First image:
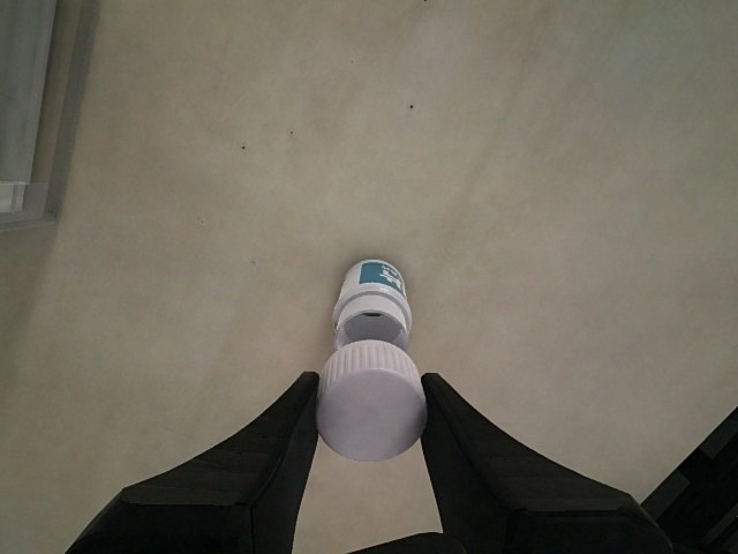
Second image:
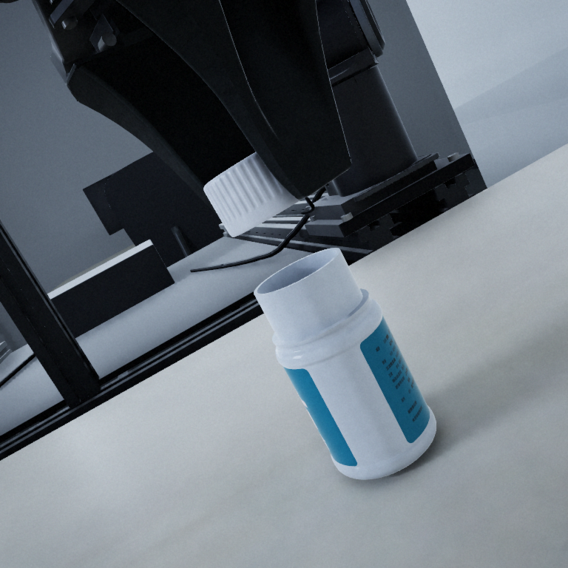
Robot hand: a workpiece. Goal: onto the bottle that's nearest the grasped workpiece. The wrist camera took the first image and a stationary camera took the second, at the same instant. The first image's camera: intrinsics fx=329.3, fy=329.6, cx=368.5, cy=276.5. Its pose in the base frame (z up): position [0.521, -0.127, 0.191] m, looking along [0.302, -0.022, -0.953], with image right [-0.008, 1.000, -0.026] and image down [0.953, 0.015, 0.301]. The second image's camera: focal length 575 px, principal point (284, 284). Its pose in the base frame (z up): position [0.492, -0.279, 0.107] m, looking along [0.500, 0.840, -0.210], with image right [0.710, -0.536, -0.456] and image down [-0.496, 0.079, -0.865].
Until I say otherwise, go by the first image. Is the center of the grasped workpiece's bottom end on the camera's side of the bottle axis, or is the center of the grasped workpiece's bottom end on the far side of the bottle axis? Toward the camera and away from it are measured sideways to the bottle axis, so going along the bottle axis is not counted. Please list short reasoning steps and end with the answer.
The first image: leading end at (369, 383), bottle at (371, 344)
The second image: leading end at (280, 208), bottle at (296, 271)
Let g be the gap along the axis, d the offset away from the first image's camera, and s the offset to the right in the first image
s ≈ -0.1 mm
In the first image it looks 14.1 mm out along the axis: 0.49 g + 0.87 d = 14.1
In the second image it looks 19.7 mm out along the axis: 0.98 g + 0.1 d + 0.17 s = 19.7
Solving: g = 19.6 mm, d = 5.2 mm
So: Far side

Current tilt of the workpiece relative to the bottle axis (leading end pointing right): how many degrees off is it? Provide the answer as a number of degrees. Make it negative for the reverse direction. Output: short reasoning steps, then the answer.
Leading end at (369, 383)
10 mm back along its center line: (370, 401)
If it were straight, that would be at (368, 402)
The difference has a component of 1.9 px right
At about 3.01 px/mm, that's 1.9 / 3.01 = 0.6 mm
Its back end leans asin(0.6 / 10) = 3° that way, so its leading end points left
So: -3

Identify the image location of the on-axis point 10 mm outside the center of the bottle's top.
(370, 356)

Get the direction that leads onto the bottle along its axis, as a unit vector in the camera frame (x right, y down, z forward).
[0.03, -0.30, 0.95]

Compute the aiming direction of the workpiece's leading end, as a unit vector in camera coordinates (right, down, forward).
[-0.04, -0.28, 0.96]

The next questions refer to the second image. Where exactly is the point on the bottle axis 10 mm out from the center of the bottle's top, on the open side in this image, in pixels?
(282, 243)

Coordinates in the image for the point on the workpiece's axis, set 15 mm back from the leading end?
(256, 166)

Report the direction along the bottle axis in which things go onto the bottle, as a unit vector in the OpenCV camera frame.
[0.46, 0.86, 0.21]

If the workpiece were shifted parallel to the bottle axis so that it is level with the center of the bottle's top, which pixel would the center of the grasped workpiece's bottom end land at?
(308, 263)

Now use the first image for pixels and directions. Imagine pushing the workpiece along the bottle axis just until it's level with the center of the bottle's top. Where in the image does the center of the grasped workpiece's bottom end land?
(370, 355)
